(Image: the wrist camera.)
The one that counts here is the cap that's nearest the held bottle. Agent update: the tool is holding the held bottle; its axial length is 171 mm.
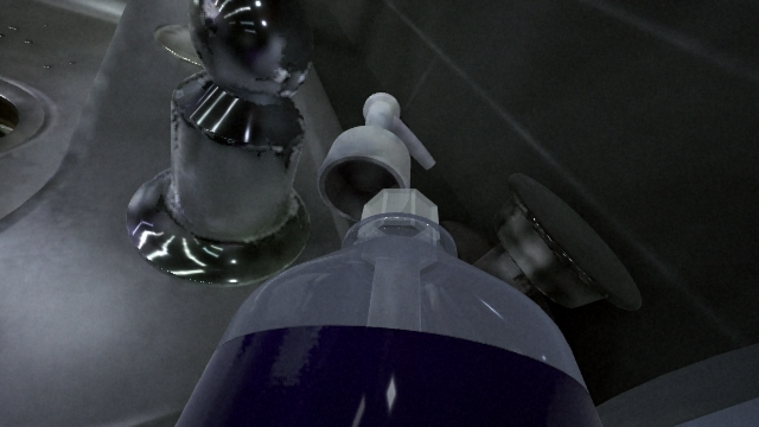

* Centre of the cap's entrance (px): [362, 192]
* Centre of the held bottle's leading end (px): [400, 216]
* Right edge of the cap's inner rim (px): [400, 199]
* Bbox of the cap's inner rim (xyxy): [324, 159, 401, 219]
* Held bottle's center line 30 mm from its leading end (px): [392, 342]
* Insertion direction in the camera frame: [0.12, -0.70, 0.70]
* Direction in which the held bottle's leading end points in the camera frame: [0.10, -0.67, 0.74]
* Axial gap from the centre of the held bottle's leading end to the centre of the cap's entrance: 5.9 mm
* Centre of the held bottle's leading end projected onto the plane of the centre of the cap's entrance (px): [401, 200]
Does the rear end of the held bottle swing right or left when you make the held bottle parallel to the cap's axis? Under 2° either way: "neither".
neither
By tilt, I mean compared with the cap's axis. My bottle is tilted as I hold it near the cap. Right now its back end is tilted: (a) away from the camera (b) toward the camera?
b
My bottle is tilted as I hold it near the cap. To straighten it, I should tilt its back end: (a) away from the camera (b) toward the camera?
a
